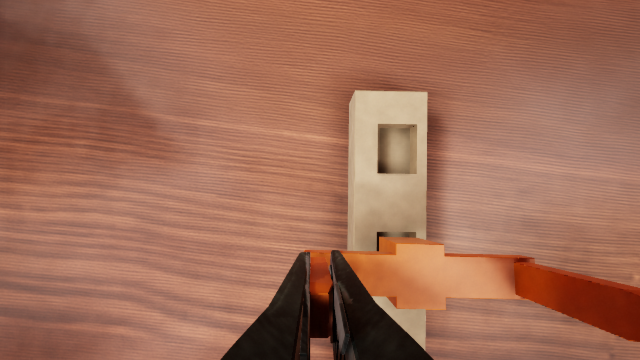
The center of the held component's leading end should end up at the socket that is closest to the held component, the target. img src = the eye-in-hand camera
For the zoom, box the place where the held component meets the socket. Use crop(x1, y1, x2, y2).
crop(370, 170, 560, 360)
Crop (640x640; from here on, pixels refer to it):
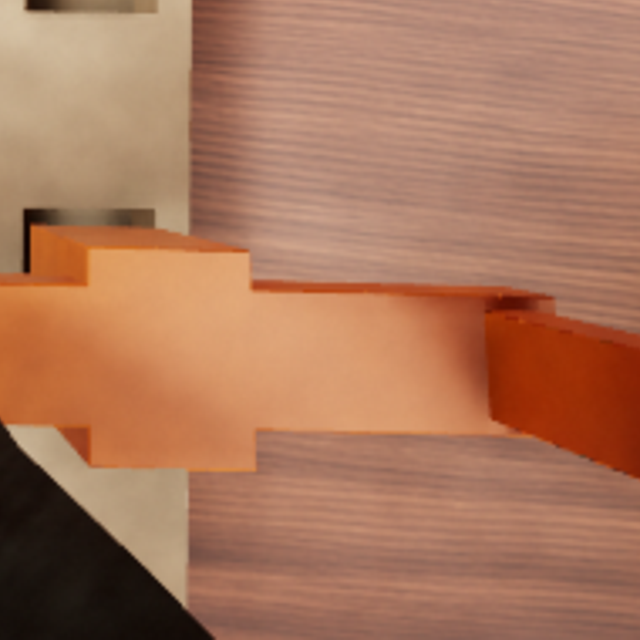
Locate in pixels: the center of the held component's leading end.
(95, 312)
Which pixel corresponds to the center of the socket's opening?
(88, 293)
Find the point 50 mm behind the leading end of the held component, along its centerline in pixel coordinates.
(244, 401)
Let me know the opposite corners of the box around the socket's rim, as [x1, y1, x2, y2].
[21, 207, 155, 378]
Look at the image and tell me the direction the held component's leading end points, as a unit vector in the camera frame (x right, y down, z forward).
[-0.03, 0.12, 0.99]
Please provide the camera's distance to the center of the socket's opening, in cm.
16.5 cm
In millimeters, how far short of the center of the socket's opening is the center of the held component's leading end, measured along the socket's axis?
7 mm
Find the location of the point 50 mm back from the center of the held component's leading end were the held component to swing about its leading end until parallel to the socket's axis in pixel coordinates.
(244, 454)
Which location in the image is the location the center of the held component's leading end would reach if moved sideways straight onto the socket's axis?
(101, 304)
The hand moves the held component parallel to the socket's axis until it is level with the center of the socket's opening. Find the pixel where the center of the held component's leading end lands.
(82, 300)
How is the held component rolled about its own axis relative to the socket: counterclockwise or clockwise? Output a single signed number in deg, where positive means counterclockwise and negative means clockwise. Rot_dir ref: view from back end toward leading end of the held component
-1
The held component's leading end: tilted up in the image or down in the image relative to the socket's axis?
Down
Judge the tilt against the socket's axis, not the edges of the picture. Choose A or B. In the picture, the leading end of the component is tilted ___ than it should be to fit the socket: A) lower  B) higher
A
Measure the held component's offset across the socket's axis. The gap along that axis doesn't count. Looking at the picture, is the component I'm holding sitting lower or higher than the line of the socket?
lower
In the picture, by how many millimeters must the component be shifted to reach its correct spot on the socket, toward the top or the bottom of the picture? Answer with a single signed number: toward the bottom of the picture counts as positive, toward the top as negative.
-1 mm
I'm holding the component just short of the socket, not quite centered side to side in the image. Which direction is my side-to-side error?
Leftward.
